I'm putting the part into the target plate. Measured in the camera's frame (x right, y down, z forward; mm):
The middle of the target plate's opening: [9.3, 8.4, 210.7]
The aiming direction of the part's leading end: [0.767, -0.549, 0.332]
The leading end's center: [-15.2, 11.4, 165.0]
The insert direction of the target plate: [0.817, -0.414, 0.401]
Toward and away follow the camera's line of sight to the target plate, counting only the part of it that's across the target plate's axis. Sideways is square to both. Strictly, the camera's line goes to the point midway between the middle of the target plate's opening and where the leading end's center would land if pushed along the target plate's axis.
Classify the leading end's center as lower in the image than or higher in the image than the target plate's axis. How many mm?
higher, 7.0 mm

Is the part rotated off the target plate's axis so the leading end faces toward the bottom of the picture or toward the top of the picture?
up

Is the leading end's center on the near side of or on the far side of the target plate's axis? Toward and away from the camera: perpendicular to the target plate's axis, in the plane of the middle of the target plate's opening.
near side

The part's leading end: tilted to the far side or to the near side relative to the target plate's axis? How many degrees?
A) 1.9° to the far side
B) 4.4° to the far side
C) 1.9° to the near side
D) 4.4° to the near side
D
